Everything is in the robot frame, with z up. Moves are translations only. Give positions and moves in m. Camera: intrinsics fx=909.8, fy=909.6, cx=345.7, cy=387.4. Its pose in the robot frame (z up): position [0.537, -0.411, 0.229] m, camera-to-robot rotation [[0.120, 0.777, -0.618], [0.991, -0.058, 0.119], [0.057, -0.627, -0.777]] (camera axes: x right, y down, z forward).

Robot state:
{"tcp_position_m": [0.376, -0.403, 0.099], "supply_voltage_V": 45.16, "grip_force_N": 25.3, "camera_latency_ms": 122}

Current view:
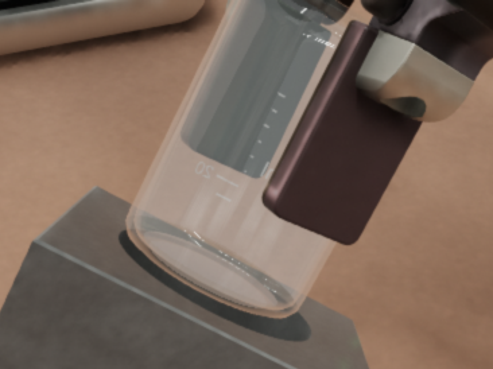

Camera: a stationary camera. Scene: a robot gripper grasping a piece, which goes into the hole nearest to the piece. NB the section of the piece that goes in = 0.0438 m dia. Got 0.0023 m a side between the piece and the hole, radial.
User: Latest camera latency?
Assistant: 122 ms

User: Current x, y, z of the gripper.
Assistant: [0.376, -0.403, 0.099]
